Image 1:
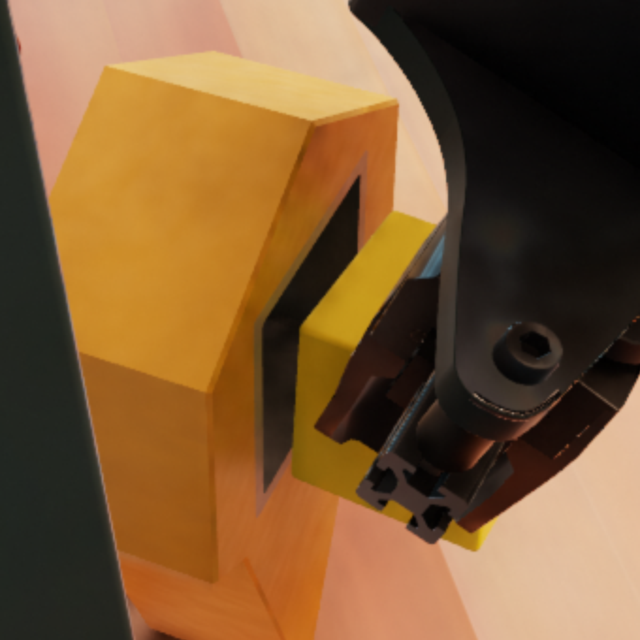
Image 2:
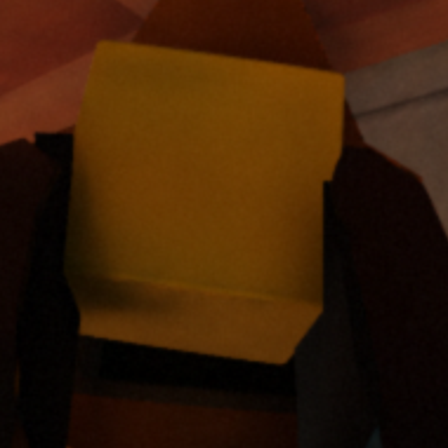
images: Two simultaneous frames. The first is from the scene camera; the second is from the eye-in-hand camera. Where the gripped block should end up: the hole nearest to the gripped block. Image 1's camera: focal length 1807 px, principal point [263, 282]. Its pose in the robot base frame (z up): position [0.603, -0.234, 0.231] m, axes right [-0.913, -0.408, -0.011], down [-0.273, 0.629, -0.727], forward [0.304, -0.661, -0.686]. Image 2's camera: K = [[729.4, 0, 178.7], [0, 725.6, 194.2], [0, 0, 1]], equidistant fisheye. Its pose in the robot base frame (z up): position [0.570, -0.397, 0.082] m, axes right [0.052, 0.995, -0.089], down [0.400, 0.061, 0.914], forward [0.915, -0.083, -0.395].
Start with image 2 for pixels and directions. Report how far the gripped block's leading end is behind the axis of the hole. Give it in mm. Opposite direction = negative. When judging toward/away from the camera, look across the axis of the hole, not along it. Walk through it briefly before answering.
Image 2: leading end at [194, 253], hole at [207, 274]
Image 1: leading end at [340, 342], hole at [312, 333]
Let g be the gap along the axis, d the offset away from image 2's camera, and s the offset to the right in image 2
s ≈ -1.6 mm
In image 2 it looks 3.2 mm out along the axis: 0.3 g + 0.95 d + 0.02 s = 3.2
In image 1 it looks 4.2 mm out along the axis: 0.96 g + 0.22 d - 0.15 s = 4.2
Solving: g = 3.6 mm, d = 2.3 mm
Answer: 2.3
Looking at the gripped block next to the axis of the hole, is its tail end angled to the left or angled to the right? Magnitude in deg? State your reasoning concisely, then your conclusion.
Leading end at [194, 253]
20 mm back along its center line: [201, 196]
If it were straight, that would be at [188, 197]
The difference has a component of 12.6 px to the right
At about 8.55 px/mm, that's 12.6 / 8.55 = 1.5 mm
Its tail end leans asin(1.5 / 20) = 4° that way, so its leading end points to the left
Answer: 4 deg right
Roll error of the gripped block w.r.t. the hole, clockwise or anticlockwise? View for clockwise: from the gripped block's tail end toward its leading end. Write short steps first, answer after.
Across its leading end, its midline runs from [92, 237] to [296, 267]
Matched to the hole, that would run from [92, 242] to [296, 263]
So it's rolled about 3° clockwise
Answer: Clockwise
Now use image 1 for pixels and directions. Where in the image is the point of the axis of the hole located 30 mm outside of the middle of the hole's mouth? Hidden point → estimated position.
[514, 395]
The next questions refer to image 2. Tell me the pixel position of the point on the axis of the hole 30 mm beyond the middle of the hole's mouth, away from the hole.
[203, 192]
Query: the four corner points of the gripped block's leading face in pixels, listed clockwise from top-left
[111, 150], [304, 178], [285, 366], [73, 334]
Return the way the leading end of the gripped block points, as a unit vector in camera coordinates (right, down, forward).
[-0.02, 0.41, 0.91]
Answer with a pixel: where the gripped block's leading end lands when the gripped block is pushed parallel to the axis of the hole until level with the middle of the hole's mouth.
[195, 261]
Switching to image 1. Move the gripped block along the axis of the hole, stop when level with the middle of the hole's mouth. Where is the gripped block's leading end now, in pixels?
[317, 335]
